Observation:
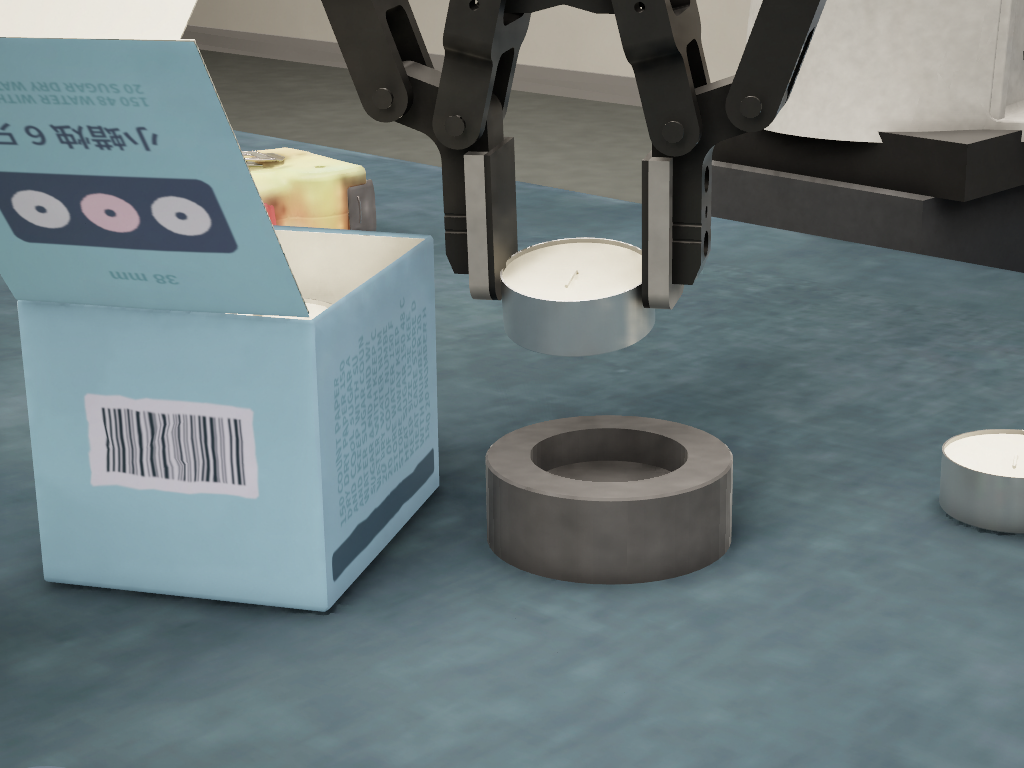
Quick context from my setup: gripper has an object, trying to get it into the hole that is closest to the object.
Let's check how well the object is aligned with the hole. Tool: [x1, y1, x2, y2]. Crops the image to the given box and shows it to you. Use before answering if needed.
[410, 250, 770, 610]
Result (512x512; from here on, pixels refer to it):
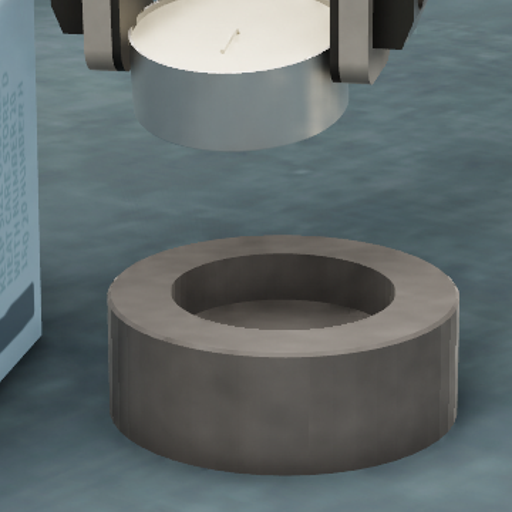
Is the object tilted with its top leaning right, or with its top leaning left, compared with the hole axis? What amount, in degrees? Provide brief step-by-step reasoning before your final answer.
Leading end at (240, 103)
10 mm back along its center line: (238, 52)
If it were straight, that would be at (240, 48)
The difference has a component of 2.5 px left
At about 5.72 px/mm, that's 2.5 / 5.72 = 0.4 mm
Its top leans asin(0.4 / 10) = 2° that way, so its leading end points right
Final answer: left, 2 deg
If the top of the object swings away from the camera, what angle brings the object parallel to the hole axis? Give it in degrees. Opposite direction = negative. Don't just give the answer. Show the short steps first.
Leading end at (240, 103)
10 mm back along its center line: (238, 52)
If it were straight, that would be at (240, 48)
The difference has a component of 2.5 px closer to the camera
At about 1.47 px/mm, that's 2.5 / 1.47 = 1.7 mm
Its top leans asin(1.7 / 10) = 10° that way, so its leading end points farther from the camera
Final answer: 10
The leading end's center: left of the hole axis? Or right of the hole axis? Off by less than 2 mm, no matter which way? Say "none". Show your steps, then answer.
Leading end at (240, 103), hole at (282, 290)
Gap along the axis ≈ 31.7 mm
Pushed straight in, it lands at (241, 273)
Its miss has a component of 41.5 px left
Scale that way ≈ 5.62 px/mm
Offset = 41.5 / 5.62 = 7.4 mm
Final answer: left
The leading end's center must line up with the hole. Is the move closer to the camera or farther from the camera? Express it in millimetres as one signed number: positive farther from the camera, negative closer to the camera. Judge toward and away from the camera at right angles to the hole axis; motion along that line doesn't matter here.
-8.8
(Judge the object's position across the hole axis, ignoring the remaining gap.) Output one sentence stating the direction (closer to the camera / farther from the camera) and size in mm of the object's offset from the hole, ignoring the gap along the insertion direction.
The object is 8.8 mm farther from the camera.
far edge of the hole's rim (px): (282, 253)
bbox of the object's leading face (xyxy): [133, 58, 348, 152]
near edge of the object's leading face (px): (241, 152)
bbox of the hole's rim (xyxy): [170, 253, 395, 329]
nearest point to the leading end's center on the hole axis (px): (283, 117)
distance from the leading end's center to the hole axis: 11.5 mm
